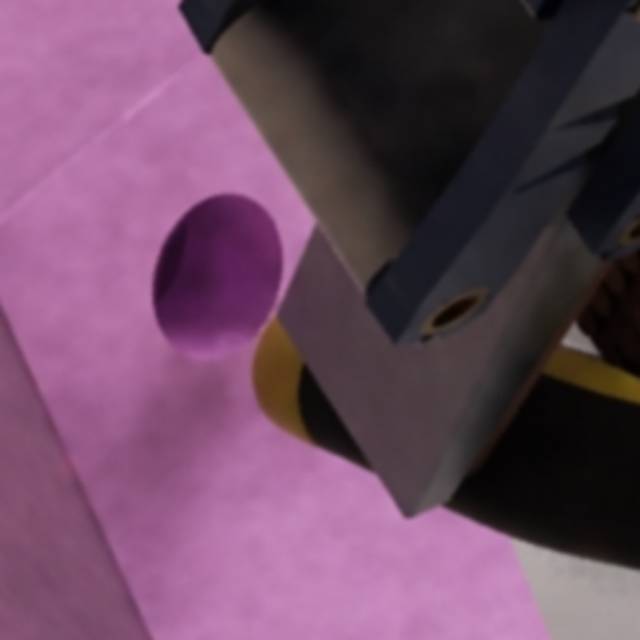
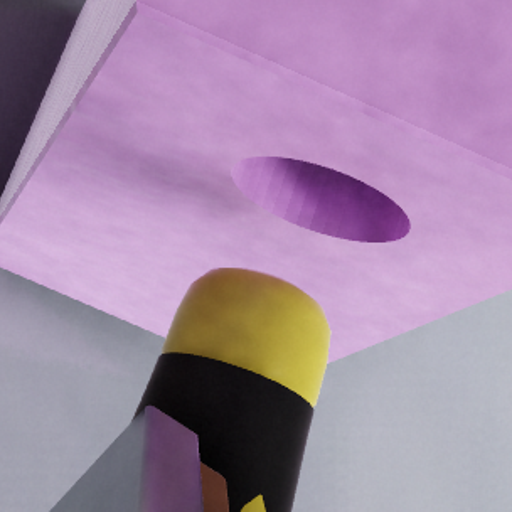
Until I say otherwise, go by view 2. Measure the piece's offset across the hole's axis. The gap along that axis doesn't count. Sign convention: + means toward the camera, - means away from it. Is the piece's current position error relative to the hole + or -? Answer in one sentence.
The error is -.

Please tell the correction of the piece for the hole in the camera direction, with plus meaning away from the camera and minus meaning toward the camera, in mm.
-7 mm

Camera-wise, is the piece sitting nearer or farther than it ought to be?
farther

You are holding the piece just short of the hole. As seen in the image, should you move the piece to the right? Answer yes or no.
Yes
